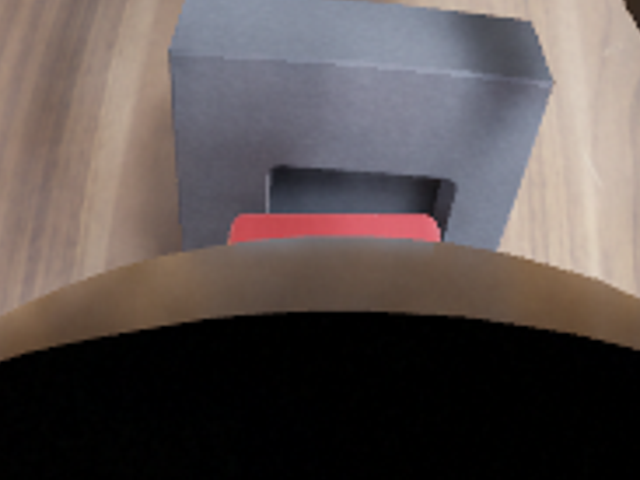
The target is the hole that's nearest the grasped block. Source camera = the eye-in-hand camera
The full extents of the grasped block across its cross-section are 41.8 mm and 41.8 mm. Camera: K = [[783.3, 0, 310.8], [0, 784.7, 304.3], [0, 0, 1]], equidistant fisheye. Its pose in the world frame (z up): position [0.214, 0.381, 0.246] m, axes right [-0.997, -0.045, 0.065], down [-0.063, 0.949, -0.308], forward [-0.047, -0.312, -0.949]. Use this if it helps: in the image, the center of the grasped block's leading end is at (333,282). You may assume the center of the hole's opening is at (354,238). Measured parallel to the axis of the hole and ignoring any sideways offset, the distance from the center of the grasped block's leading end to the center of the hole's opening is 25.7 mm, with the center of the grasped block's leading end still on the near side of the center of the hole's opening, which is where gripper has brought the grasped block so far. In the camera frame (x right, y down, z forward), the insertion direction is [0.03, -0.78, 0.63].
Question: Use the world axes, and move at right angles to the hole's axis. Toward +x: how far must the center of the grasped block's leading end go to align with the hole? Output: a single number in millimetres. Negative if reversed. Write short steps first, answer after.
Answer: Move to the right ≈ 4.8 mm, along [-0.99, -0.03, 0.10]
Move away from the viewer ≈ 12.8 mm, along [-0.11, 0.35, -0.93]
x: 4.8 × -0.99 + 12.8 × -0.11 = -6.2 mm
Answer: -6.2
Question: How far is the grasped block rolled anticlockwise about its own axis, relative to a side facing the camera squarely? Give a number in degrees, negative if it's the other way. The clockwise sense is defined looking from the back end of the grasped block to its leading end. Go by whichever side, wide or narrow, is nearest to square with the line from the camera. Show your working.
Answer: Across its leading end, its midline runs from (241,282) to (426,283)
Square to the camera, that would run from (241,283) to (426,282)
So it's rolled about 1° clockwise
Answer: -1
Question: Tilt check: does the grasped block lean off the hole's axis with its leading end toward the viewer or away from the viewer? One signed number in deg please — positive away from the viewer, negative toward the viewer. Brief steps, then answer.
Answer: If it were straight, the grasped block would be seen about 49° from end-on
It's seen about 43° from end-on
Its back end leans 49 - 43 = 6° toward the viewer, so its leading end points away from the viewer
Answer: 6
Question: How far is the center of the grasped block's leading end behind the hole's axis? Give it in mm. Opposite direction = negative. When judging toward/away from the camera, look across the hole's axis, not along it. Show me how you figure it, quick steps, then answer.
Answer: Leading end at (333,282), hole at (354,238)
Gap along the axis ≈ 25.7 mm
Pushed straight in, it lands at (334,201)
Its miss has a component of 36.7 px toward the viewer
Scale that way ≈ 2.87 px/mm
Offset = 36.7 / 2.87 = 12.8 mm
Answer: -12.8
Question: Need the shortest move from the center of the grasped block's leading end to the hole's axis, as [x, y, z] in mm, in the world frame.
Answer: [-6.1, 4.4, -11.4]
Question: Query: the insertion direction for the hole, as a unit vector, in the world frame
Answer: [-0.01, -0.94, -0.35]
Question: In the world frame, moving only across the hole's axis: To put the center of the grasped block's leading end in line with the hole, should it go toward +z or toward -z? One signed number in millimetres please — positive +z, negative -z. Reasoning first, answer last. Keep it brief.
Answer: Move to the right ≈ 4.8 mm, along [-0.99, -0.03, 0.10]
Move away from the viewer ≈ 12.8 mm, along [-0.11, 0.35, -0.93]
z: 4.8 × 0.1 + 12.8 × -0.93 = -11.4 mm
Answer: -11.4
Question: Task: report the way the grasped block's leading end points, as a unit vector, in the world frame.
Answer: [-0.01, -0.89, -0.45]
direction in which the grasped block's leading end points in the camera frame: [0.02, -0.71, 0.71]
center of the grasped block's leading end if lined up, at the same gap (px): (355,318)
